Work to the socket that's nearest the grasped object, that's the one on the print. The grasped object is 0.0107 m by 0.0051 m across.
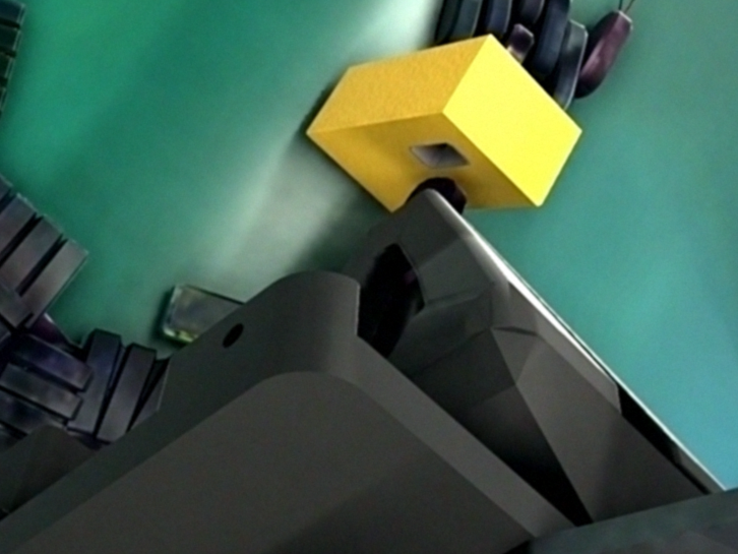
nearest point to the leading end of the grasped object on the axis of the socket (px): (436, 160)
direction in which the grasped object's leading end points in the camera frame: [0.53, -0.77, 0.37]
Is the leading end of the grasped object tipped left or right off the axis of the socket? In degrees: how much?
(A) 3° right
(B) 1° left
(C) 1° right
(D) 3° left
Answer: A
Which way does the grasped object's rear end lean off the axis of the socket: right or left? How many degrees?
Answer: left, 3°
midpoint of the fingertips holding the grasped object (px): (418, 225)
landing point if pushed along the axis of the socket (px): (453, 178)
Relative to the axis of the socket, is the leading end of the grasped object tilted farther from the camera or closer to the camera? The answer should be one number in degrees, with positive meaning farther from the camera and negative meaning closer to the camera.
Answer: -2
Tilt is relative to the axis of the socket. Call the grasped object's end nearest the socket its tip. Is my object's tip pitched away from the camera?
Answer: No.
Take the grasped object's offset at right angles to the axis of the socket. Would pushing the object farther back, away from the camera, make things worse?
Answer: Yes
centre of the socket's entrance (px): (439, 155)
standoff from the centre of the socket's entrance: 1.1 mm
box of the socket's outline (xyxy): [408, 142, 470, 168]
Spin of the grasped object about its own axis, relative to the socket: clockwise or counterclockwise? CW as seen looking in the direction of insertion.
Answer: clockwise
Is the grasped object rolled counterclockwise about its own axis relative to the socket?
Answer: no
